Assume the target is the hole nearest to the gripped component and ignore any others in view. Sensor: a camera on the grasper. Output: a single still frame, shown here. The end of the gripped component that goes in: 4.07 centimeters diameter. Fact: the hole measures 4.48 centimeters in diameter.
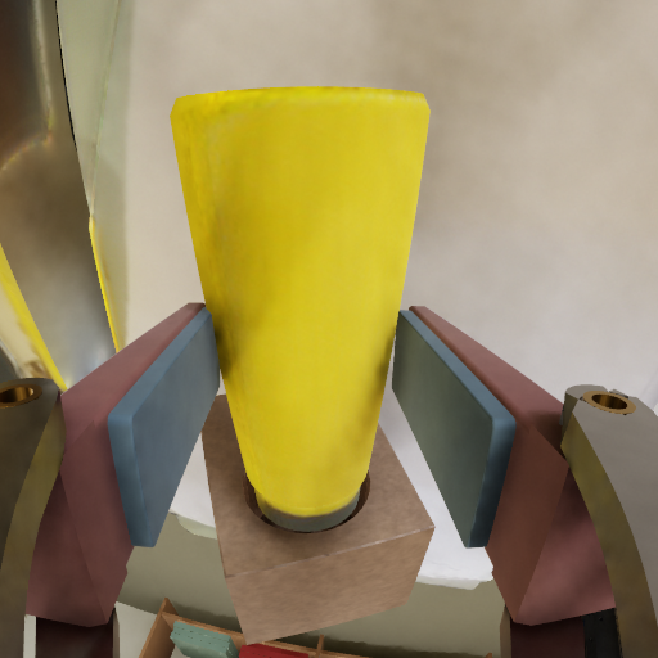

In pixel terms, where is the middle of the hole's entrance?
(305, 479)

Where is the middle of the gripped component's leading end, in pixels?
(307, 491)

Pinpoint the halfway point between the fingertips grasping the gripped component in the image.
(306, 347)

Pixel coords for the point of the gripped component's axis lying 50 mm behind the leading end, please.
(304, 352)

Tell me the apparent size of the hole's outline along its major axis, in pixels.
129 px

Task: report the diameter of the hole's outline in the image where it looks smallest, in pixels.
98 px

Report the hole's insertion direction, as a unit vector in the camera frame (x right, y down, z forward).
[-0.01, 0.80, 0.60]

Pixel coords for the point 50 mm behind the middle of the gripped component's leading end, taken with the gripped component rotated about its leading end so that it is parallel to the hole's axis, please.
(306, 362)

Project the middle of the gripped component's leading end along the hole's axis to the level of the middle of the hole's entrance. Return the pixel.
(307, 511)

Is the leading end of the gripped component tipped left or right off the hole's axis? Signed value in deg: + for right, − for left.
1

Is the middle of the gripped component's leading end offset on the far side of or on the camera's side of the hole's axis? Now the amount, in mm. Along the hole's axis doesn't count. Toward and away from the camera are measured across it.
camera's side, 13.6 mm

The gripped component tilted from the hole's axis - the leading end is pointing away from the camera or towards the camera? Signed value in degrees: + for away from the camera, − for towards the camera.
-5

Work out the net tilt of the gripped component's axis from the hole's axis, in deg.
5 degrees
